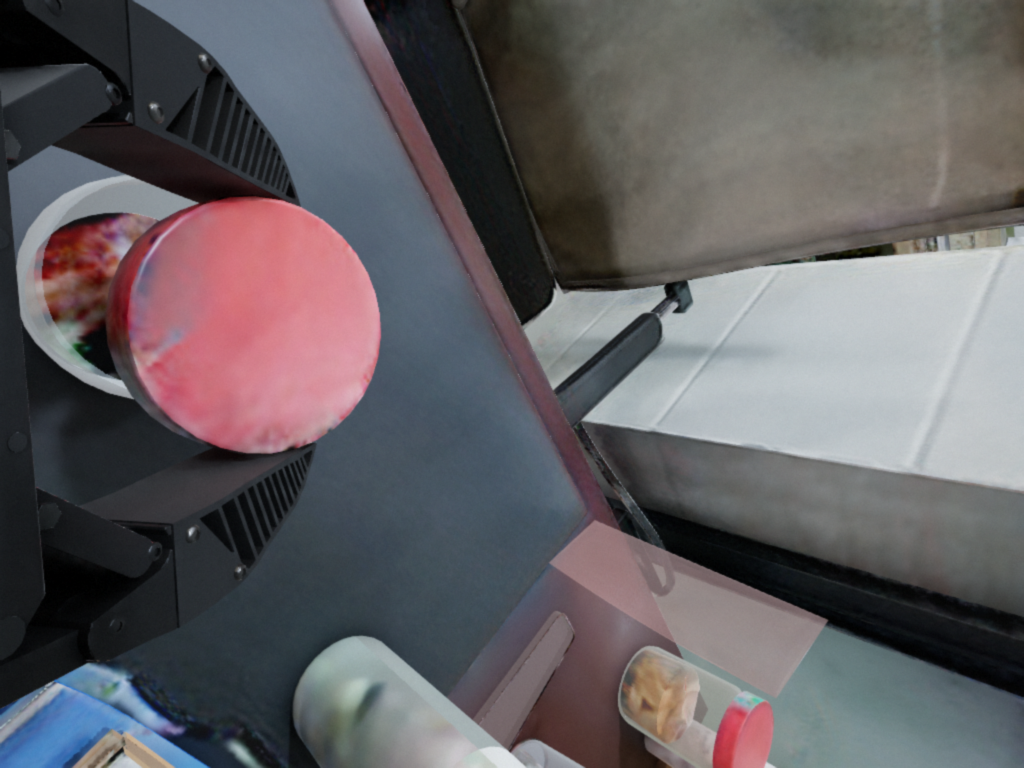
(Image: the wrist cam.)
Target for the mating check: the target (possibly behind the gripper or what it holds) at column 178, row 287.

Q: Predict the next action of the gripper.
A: Swing the grasped object's rear end 8° left, pivoting on its leading end. Shift the grasped object 16.0 mm left and 11.4 mm up in the image. Then push it straight on.
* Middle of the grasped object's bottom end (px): (250, 327)
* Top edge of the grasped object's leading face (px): (244, 203)
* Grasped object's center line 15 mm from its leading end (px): (274, 328)
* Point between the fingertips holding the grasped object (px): (284, 326)
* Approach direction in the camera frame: [-0.66, -0.08, 0.75]
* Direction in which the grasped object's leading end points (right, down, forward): [-0.76, -0.07, 0.65]
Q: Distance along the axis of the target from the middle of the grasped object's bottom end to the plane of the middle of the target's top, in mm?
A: Hard to tell when looking along the axis: roughly 4 to 24 mm. A look from the side would help.
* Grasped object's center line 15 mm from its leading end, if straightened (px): (267, 327)
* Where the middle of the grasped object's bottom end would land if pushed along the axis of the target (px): (240, 327)
